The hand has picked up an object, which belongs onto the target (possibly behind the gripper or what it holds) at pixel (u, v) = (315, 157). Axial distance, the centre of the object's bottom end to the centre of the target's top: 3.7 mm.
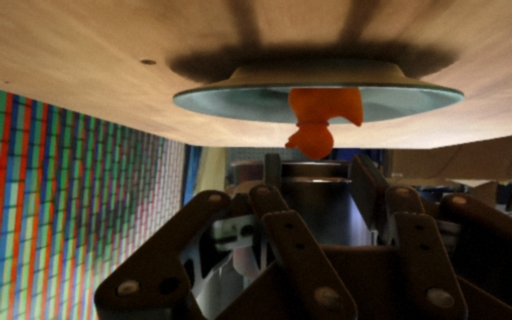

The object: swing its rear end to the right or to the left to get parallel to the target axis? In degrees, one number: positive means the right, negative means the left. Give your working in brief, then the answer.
Leading end at (302, 163)
30 mm back along its center line: (302, 208)
If it were straight, that would be at (301, 208)
The difference has a component of 0.5 px to the right
At about 1.51 px/mm, that's 0.5 / 1.51 = 0.3 mm
Its rear end leans asin(0.3 / 30) = 1° that way, so its leading end points to the left
Final answer: -1
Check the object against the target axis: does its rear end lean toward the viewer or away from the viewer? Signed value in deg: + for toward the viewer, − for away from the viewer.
1
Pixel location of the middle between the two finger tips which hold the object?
(313, 170)
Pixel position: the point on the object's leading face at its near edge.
(300, 158)
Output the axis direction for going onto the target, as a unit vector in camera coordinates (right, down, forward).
[0.02, -1.00, 0.04]
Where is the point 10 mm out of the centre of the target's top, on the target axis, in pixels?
(315, 172)
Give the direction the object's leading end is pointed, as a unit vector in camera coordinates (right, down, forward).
[0.01, -1.00, 0.06]
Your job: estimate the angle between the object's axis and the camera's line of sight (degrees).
87°
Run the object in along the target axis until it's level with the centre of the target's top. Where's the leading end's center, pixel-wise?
(302, 157)
